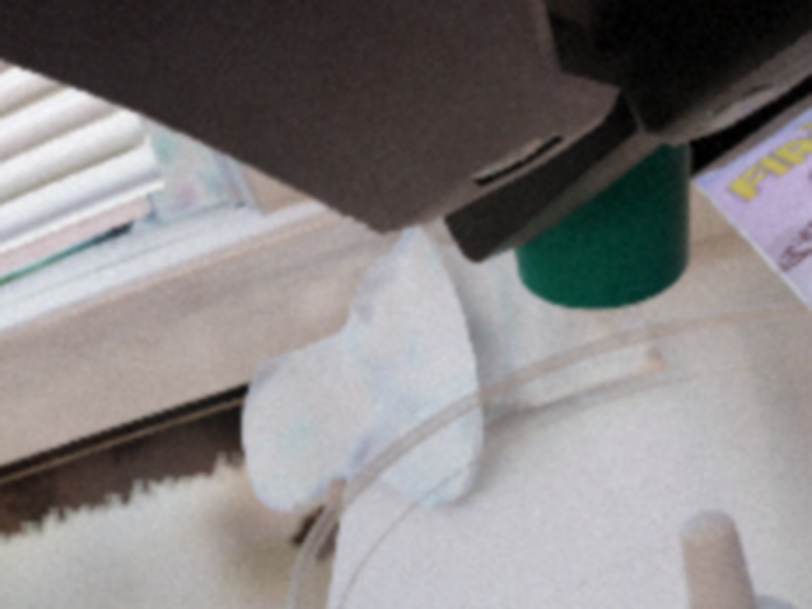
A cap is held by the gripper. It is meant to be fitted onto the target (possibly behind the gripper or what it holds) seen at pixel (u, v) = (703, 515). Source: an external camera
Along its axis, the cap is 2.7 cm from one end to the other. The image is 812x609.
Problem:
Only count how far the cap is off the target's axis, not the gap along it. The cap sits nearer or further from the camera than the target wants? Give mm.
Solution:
Further, 4 mm.
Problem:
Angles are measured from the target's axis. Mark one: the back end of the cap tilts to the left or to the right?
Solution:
right
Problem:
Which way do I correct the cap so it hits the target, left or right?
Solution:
right
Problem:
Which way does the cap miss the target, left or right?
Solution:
left
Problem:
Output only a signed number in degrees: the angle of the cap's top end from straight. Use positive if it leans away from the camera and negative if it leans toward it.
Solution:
-12
